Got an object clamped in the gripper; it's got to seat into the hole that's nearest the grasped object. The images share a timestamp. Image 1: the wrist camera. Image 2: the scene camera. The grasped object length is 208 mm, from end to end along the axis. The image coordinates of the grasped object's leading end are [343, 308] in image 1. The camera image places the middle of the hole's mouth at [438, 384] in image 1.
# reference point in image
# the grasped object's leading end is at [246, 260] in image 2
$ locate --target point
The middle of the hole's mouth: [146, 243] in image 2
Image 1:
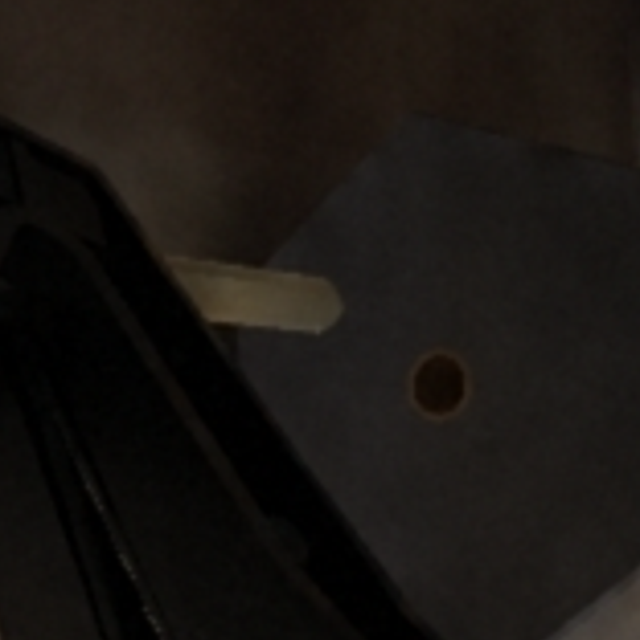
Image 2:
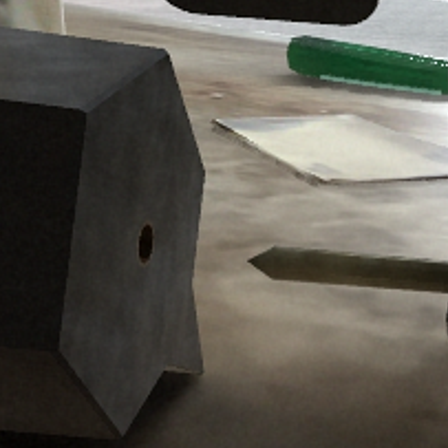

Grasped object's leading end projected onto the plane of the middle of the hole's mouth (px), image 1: [447, 335]
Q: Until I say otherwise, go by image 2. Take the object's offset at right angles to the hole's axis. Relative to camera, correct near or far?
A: Far
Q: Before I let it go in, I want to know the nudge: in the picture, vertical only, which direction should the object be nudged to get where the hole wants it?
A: Up
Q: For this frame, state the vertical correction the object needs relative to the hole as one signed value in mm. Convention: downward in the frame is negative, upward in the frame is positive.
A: +0.7 mm
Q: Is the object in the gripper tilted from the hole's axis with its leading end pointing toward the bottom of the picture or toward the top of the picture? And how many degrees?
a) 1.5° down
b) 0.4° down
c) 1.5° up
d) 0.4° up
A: a
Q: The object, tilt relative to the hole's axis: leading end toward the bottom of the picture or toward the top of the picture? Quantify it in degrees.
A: Down, 1.5°
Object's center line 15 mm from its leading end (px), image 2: [378, 271]
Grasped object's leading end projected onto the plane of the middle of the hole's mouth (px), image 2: [133, 248]
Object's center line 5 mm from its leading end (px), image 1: [298, 302]
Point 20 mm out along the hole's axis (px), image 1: [265, 345]
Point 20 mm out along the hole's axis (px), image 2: [318, 262]
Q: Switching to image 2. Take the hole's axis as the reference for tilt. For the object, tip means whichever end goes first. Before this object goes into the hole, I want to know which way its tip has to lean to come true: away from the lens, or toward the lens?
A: Away from the lens
